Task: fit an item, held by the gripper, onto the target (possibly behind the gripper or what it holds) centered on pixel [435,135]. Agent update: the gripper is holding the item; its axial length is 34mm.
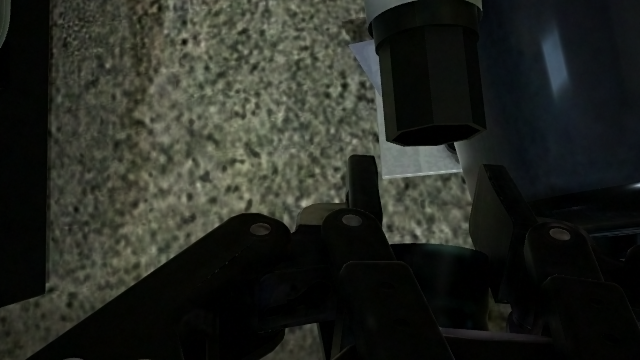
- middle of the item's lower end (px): [426, 255]
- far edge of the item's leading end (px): [427, 266]
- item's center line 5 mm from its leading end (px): [426, 275]
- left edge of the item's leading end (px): [366, 253]
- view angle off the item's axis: 79 degrees
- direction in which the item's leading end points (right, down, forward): [0.08, -0.95, 0.30]
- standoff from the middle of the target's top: 31 mm
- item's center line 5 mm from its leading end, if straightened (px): [428, 275]
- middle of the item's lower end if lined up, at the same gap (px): [447, 254]
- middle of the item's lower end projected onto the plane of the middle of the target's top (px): [415, 139]
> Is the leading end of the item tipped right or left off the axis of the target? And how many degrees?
right, 6 degrees
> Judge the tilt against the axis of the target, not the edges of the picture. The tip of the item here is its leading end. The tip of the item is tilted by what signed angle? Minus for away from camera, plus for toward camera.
-9°
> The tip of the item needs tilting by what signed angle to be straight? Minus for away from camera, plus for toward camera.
+9°
